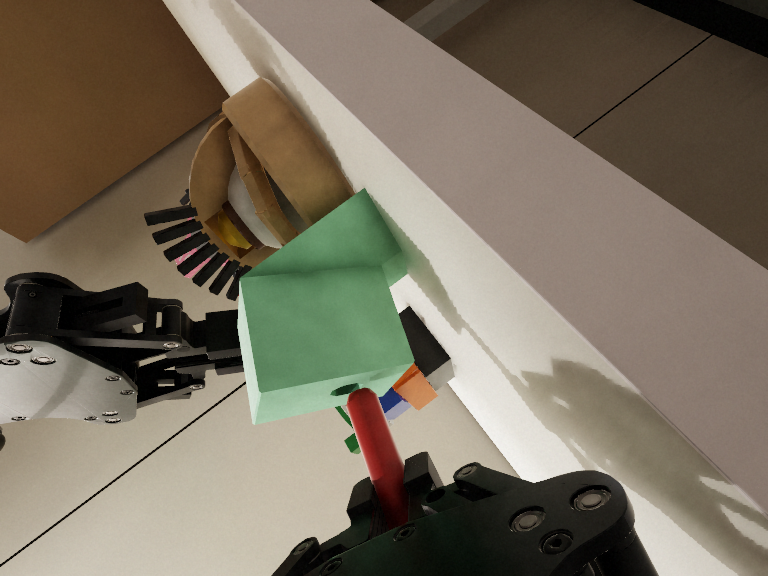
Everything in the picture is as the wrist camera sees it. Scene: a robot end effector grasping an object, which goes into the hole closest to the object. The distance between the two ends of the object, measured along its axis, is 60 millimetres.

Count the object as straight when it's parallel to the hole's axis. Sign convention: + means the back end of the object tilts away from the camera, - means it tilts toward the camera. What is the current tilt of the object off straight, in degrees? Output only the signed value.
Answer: -4
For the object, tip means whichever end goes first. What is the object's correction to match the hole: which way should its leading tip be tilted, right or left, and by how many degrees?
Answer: Right, 4 degrees
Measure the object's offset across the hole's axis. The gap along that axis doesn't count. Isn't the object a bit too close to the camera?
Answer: Yes
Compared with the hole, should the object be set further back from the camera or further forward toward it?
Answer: Further back
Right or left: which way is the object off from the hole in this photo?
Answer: It's off to the right.
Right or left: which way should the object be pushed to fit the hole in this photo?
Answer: It should be pushed to the left.
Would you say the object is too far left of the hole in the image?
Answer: No
